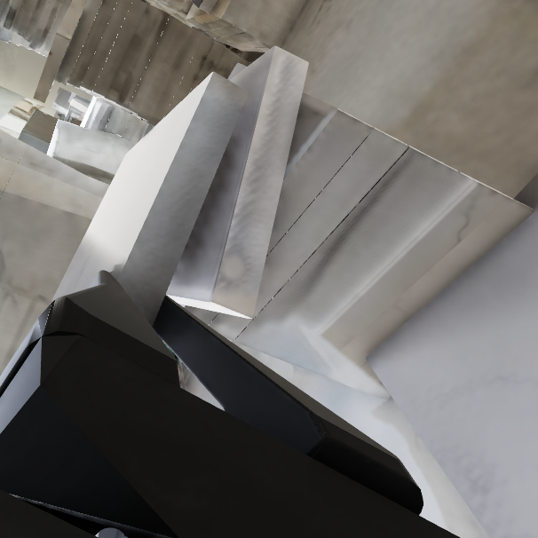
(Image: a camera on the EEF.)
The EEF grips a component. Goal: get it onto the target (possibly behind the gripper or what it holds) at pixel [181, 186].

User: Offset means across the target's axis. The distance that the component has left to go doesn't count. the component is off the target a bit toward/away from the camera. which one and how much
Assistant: toward, 9.3 mm

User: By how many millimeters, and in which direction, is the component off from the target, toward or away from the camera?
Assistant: 9.3 mm toward the camera

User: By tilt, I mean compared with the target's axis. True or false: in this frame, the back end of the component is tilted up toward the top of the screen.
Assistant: True

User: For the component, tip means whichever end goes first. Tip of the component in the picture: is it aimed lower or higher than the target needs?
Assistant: lower

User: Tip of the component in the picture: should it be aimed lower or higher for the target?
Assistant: higher

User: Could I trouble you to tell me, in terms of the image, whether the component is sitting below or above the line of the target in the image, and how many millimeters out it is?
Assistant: Below, 24.3 mm

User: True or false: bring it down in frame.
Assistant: False

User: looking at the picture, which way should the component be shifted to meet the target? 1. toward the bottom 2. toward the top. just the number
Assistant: 2

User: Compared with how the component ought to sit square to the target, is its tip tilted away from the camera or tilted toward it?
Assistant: Toward it

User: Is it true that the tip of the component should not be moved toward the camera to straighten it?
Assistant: Yes

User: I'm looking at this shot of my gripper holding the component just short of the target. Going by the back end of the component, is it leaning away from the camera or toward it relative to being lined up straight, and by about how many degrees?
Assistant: Away from the camera, 3°
